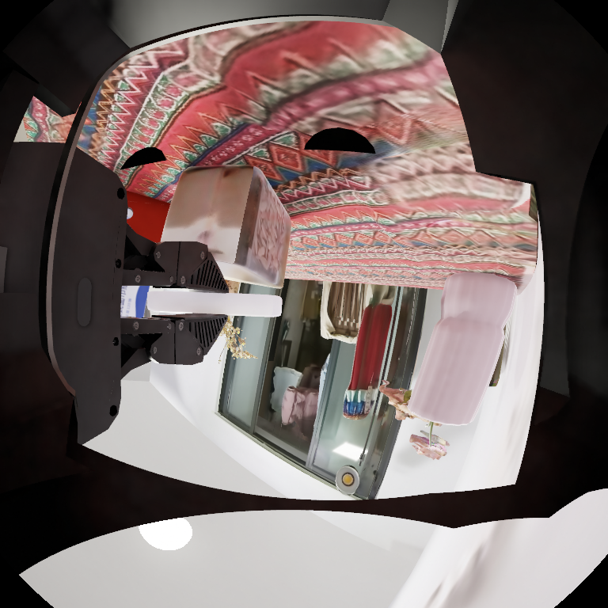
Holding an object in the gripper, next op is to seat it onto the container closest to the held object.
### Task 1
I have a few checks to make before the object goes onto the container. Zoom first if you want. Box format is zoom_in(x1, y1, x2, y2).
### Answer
zoom_in(80, 160, 310, 390)
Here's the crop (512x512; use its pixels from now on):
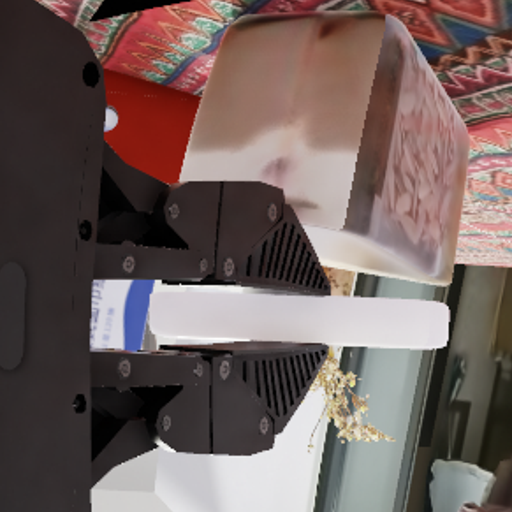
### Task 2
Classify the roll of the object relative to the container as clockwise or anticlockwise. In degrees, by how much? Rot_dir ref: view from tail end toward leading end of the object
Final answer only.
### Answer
Clockwise, 17°
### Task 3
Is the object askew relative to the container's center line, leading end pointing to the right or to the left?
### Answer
Left
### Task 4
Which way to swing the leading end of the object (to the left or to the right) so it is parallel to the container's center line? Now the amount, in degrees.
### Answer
Right, 10°
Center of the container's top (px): (326, 251)
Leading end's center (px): (309, 302)
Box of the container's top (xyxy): [163, 204, 454, 288]
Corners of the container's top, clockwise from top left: (163, 204), (352, 227), (454, 288), (312, 264)
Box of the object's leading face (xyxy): [159, 288, 409, 311]
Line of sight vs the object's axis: 87°
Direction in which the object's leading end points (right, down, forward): [0.03, -1.00, 0.03]
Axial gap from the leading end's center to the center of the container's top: 29 mm
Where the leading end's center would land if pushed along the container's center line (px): (322, 244)
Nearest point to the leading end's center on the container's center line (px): (315, 305)
